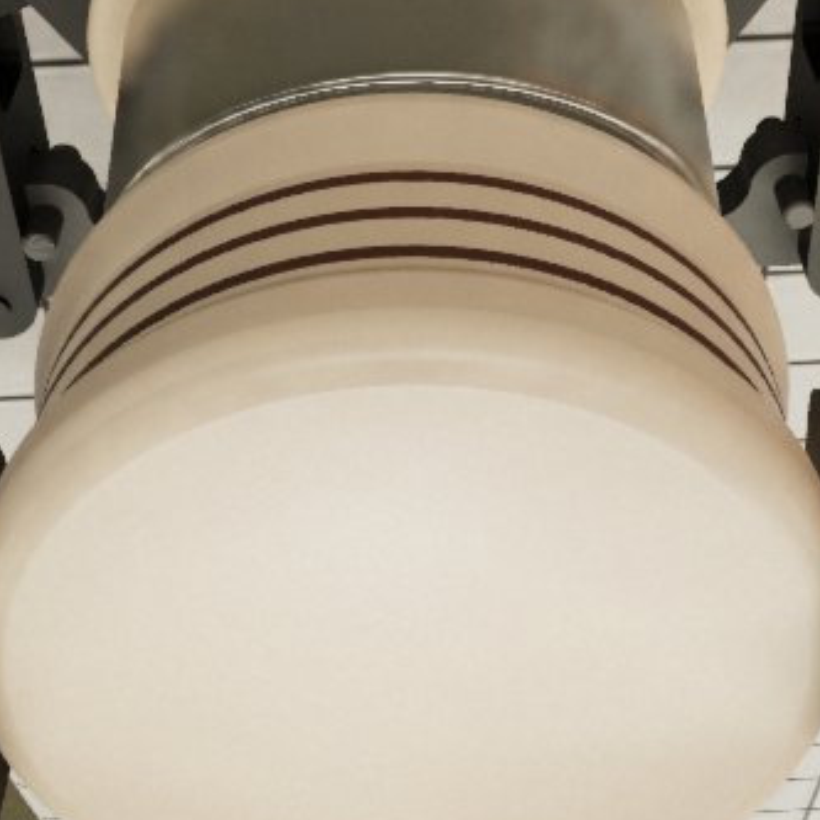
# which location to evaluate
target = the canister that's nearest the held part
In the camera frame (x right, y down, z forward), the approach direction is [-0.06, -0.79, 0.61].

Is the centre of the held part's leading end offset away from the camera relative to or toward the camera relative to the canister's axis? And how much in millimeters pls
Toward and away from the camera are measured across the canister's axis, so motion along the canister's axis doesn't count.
0.5 mm away
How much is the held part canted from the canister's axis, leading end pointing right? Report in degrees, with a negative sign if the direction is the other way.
+1
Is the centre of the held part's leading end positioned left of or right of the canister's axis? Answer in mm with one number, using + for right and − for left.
-0.1
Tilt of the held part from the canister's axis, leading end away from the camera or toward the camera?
Away
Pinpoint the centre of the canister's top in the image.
(415, 279)
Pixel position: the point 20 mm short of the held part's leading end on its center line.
(414, 579)
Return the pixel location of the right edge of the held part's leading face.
(784, 402)
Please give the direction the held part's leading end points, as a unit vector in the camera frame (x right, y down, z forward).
[-0.05, -0.55, 0.83]
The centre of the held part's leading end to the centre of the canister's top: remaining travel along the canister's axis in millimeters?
13.2 mm
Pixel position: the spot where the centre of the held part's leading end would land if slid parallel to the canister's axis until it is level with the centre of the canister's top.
(414, 282)
